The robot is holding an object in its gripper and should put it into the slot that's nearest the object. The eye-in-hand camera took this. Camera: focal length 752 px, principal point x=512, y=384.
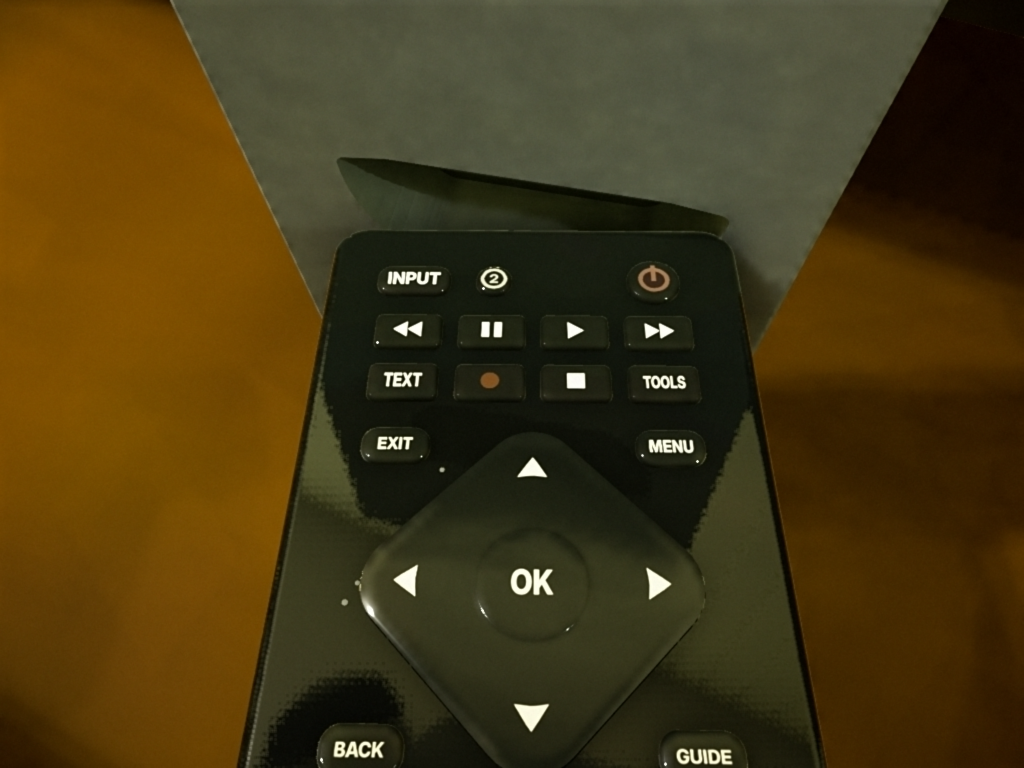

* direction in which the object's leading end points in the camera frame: [0.02, -0.84, 0.54]

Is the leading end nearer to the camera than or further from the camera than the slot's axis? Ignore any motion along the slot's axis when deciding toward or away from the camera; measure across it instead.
further

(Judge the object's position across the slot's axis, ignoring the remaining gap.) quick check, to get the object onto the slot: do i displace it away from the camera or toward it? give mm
toward the camera, 2.0 mm

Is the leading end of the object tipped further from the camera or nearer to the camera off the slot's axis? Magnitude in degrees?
further, 8°

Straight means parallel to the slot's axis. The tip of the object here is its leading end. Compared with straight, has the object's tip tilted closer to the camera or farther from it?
Farther from the camera.
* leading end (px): x=532, y=272
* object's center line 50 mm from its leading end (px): x=531, y=604
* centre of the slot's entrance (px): x=527, y=231
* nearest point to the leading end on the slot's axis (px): x=519, y=261

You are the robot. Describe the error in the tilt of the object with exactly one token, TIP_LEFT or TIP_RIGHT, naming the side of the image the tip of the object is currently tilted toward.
TIP_LEFT

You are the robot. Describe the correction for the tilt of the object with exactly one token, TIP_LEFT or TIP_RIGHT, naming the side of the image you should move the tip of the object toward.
TIP_RIGHT
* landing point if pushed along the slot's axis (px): x=540, y=243
